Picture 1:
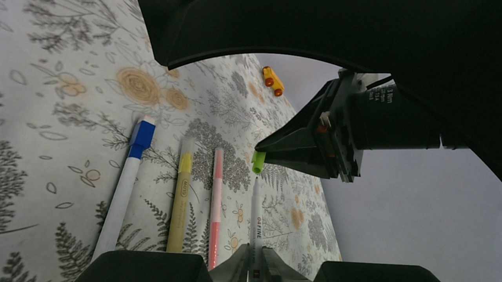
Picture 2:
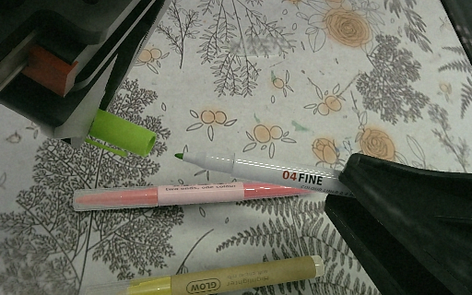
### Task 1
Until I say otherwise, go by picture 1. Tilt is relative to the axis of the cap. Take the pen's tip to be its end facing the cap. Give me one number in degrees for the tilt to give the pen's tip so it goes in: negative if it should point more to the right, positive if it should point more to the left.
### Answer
-11°
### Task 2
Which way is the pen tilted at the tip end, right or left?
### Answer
Left
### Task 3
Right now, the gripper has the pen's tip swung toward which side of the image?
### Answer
Left
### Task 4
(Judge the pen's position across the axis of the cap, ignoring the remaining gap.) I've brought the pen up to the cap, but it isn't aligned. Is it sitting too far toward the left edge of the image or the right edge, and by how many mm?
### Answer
The right edge, 1.9 mm
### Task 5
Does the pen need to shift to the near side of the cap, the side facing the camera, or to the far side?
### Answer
far
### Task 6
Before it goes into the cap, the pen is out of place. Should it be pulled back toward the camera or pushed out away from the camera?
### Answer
Pushed out
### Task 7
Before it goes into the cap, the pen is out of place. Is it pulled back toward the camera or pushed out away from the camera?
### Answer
Pulled back
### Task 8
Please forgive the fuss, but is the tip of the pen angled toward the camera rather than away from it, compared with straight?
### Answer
Yes
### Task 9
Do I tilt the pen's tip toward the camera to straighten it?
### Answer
No.
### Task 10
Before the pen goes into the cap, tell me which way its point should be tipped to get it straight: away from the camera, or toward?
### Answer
Away
